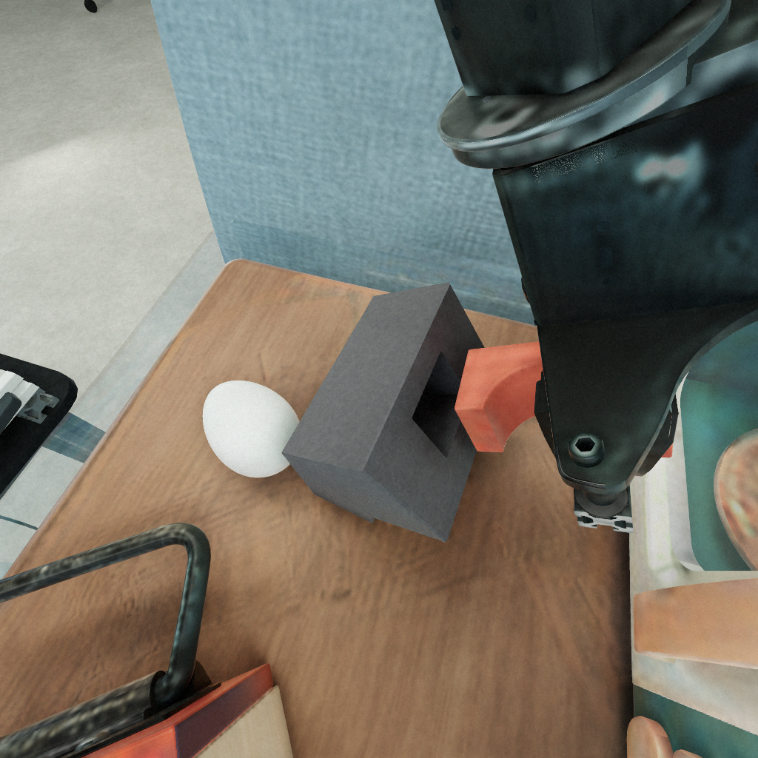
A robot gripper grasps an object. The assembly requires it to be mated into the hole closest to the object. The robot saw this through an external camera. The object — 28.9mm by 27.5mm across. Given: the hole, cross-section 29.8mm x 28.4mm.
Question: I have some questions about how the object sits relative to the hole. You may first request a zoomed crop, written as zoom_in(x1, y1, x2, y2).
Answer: zoom_in(360, 310, 550, 500)
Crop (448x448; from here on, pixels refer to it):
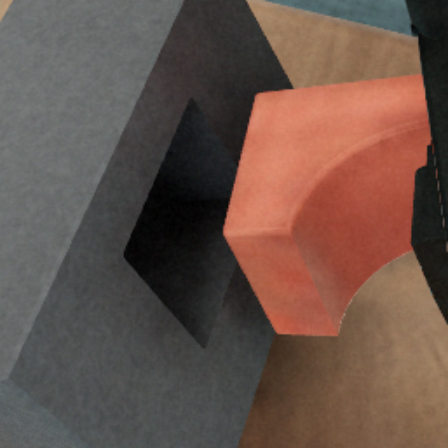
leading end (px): (265, 213)
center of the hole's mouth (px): (198, 224)
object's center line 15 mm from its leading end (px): (359, 209)
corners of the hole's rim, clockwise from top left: (191, 95), (259, 199), (204, 350), (121, 255)
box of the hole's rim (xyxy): [121, 95, 259, 350]
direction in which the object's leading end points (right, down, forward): [-0.84, 0.07, 0.54]
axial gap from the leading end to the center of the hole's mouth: 6.7 mm
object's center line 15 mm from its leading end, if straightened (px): (355, 218)
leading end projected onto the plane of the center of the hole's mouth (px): (228, 211)

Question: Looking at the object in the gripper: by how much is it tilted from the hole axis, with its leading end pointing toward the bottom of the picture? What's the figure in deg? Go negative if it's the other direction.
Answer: +5

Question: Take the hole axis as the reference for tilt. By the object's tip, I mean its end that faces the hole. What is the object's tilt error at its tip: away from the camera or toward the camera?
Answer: The tip is off by 8° toward the camera.

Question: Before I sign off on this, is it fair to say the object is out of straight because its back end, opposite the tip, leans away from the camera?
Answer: Yes

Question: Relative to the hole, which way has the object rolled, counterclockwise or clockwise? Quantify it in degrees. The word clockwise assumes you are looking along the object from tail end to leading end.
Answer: 4° clockwise

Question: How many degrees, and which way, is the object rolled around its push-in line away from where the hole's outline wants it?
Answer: 4° clockwise.

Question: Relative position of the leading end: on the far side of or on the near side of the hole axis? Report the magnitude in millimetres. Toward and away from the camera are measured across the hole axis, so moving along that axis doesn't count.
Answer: 9.5 mm to the far side

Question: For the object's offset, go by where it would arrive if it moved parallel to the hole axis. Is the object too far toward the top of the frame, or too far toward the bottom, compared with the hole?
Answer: Too far toward the top

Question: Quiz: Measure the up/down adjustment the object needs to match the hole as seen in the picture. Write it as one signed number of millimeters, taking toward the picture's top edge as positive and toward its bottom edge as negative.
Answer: -2.4 mm
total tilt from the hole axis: 10°
